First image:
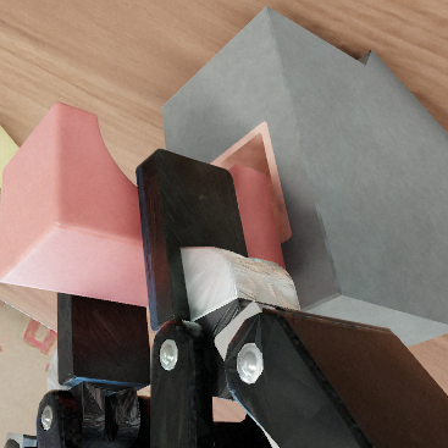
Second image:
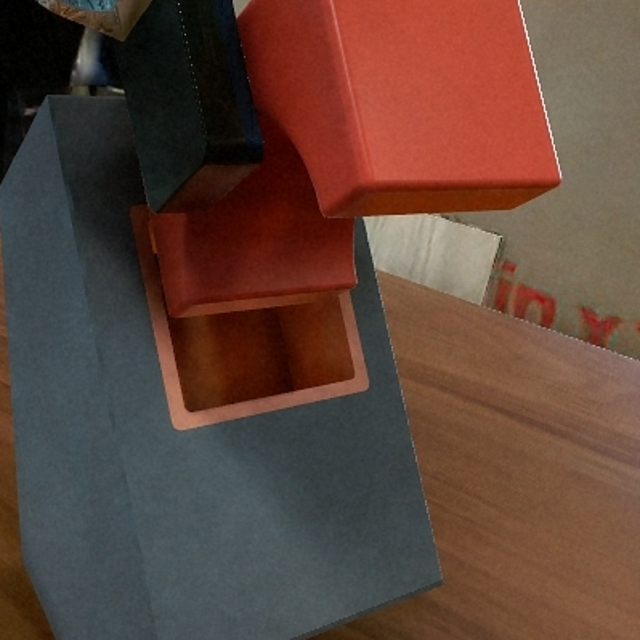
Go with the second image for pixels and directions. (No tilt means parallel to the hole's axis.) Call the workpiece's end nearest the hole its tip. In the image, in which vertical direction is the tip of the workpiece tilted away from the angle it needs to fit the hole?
Down

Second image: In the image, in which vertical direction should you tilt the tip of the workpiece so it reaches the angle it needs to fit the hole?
Up

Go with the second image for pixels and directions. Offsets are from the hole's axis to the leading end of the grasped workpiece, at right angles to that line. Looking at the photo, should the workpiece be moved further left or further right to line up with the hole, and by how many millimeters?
Further right, 4.9 mm

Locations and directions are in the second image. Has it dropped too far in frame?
No

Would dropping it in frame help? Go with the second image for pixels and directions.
Yes

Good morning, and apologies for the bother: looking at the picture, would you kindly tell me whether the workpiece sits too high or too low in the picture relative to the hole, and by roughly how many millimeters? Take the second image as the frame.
Too high, by 12.4 mm
